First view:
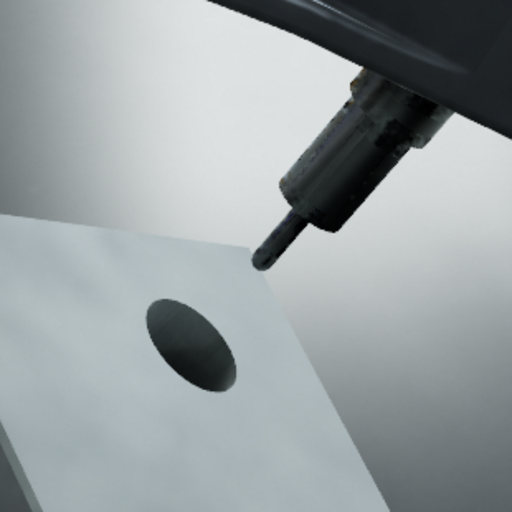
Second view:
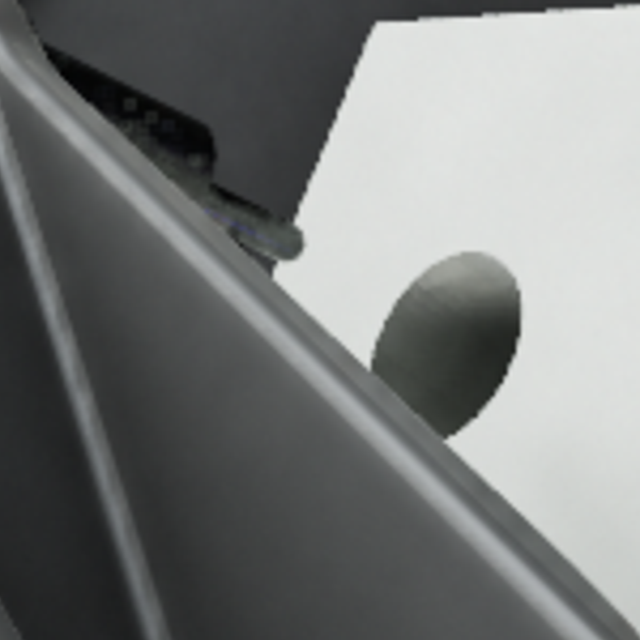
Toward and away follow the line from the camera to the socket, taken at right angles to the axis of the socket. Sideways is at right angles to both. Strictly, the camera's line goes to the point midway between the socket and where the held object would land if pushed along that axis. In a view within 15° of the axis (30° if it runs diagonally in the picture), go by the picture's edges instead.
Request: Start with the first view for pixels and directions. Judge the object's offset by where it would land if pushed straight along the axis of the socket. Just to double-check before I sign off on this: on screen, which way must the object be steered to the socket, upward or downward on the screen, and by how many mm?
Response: Downward, 1.3 mm

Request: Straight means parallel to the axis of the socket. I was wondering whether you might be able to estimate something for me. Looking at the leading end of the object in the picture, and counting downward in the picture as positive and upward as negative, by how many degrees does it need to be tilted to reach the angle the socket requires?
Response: -5.3°

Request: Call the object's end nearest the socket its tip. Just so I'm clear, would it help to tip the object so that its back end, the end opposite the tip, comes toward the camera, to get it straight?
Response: Yes

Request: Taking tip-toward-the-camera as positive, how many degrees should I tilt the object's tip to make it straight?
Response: -5.3 degrees

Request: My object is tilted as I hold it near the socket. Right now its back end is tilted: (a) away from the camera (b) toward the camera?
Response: a

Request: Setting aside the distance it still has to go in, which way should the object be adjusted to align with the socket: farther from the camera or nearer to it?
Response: Farther

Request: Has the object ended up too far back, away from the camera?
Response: No
